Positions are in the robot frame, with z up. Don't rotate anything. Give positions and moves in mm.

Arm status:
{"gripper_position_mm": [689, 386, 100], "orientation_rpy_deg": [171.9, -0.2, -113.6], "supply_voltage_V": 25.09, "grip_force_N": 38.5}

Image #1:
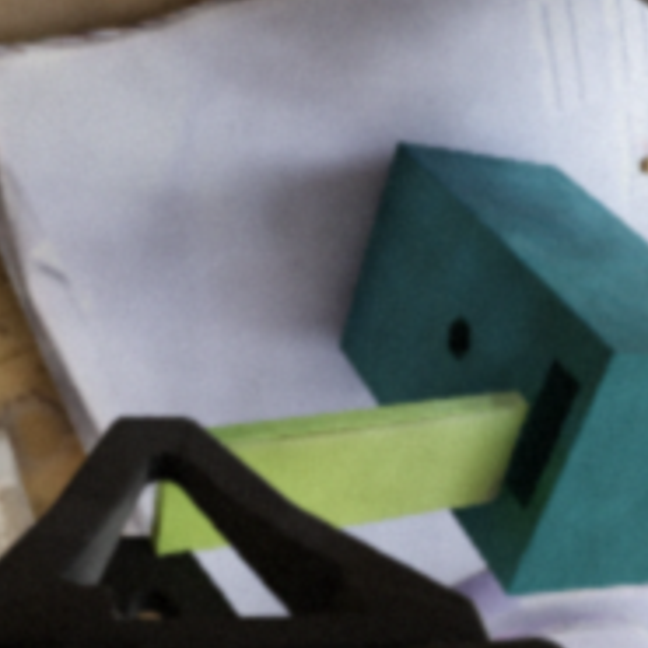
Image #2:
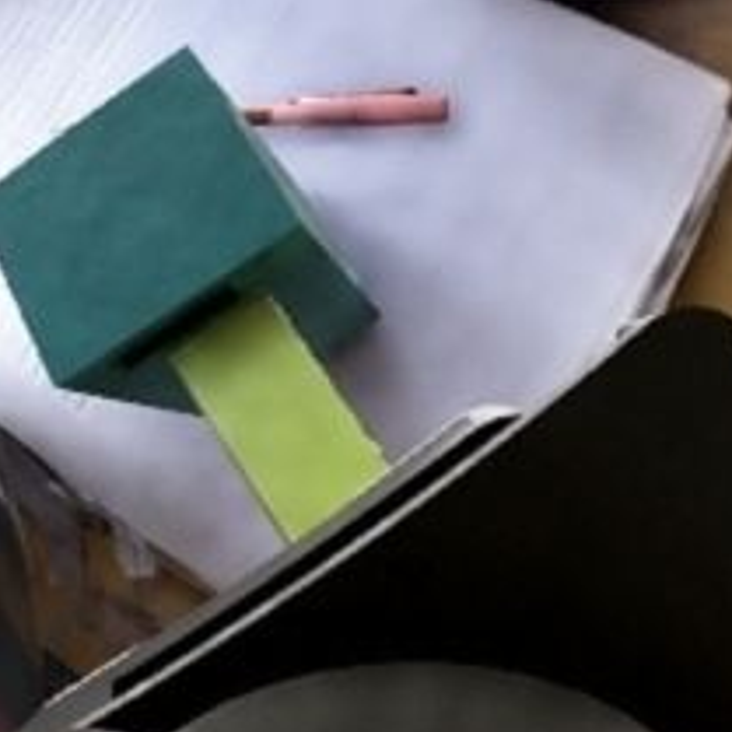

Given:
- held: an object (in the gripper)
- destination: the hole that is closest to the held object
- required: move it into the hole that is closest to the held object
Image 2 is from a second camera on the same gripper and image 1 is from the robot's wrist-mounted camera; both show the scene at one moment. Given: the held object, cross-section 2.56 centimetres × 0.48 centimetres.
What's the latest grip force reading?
38.5 N

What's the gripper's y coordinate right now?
386
